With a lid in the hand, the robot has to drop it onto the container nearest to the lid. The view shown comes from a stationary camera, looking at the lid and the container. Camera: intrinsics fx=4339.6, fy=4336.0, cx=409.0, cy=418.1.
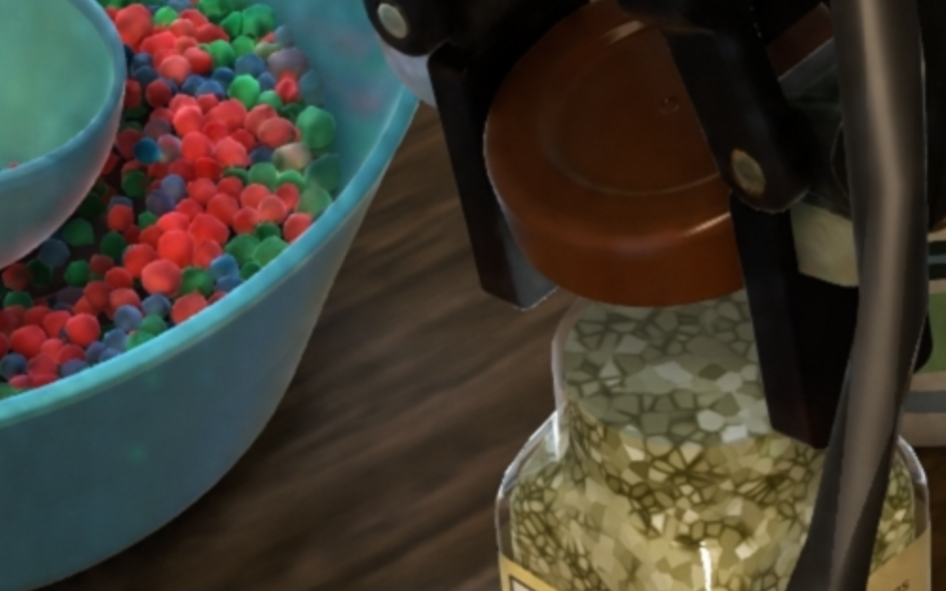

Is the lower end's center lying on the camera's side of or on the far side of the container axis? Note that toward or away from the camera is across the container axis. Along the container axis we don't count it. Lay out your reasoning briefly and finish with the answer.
Lower end at (691, 168), container at (701, 346)
Gap along the axis ≈ 29.1 mm
Pushed straight on, it lands at (704, 352)
Its miss has a component of 6.4 px towards the camera
Scale that way ≈ 5.44 px/mm
Offset = 6.4 / 5.44 = 1.2 mm
Answer: Camera's side
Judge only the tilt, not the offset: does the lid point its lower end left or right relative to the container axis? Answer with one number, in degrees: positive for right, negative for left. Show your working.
Lower end at (691, 168)
10 mm back along its center line: (669, 109)
If it were straight, that would be at (686, 101)
The difference has a component of 17.1 px left
At about 8.64 px/mm, that's 17.1 / 8.64 = 2.0 mm
Its back end leans asin(2.0 / 10) = 12° that way, so its lower end points right
Answer: 12
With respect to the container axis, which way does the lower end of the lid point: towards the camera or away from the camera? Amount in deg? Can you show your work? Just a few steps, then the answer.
Lower end at (691, 168)
10 mm back along its center line: (669, 109)
If it were straight, that would be at (686, 101)
The difference has a component of 4.8 px towards the camera
At about 5.37 px/mm, that's 4.8 / 5.37 = 0.9 mm
Its back end leans asin(0.9 / 10) = 5° that way, so its lower end points away from the camera
Answer: 5 degrees away
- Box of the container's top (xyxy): [551, 249, 851, 447]
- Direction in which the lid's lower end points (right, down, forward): [0.29, 0.64, 0.71]
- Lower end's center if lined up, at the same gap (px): (688, 162)
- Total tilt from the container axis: 13 degrees
